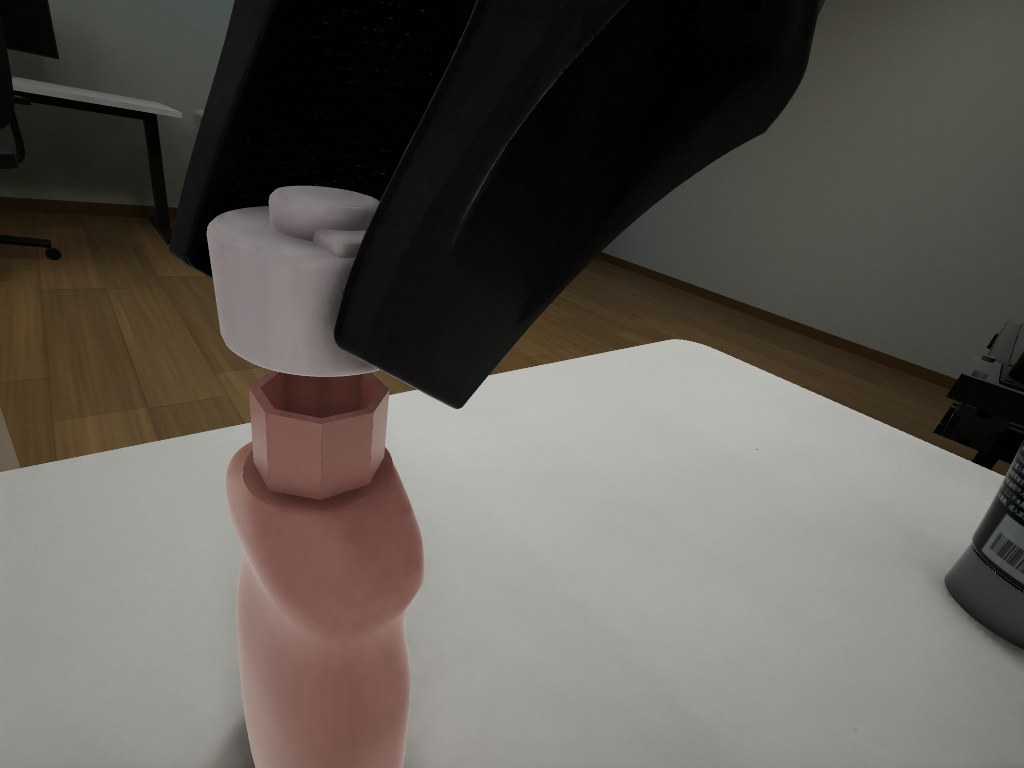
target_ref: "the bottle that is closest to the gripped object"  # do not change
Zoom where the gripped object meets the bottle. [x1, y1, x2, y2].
[50, 40, 540, 530]
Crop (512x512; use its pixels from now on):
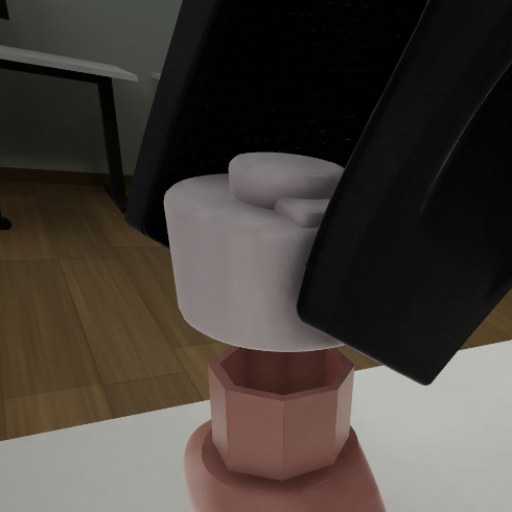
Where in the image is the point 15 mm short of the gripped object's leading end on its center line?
(288, 191)
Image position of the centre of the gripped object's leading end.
(291, 308)
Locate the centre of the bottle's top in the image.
(283, 363)
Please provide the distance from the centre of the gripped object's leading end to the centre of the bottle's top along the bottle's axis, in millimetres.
11.1 mm
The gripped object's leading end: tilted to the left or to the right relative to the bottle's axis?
Right
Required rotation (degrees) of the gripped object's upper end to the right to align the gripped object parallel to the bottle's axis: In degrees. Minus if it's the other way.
2
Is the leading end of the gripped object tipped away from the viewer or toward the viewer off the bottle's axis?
Away
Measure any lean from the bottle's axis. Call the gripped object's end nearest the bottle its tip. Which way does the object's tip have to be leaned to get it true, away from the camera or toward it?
Toward
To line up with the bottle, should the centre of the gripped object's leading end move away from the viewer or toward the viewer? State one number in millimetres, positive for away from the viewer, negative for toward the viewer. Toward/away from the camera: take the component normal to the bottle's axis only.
4.9
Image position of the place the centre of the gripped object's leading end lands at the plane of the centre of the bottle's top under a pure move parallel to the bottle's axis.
(289, 380)
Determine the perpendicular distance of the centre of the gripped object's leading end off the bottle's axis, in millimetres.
5.0 mm
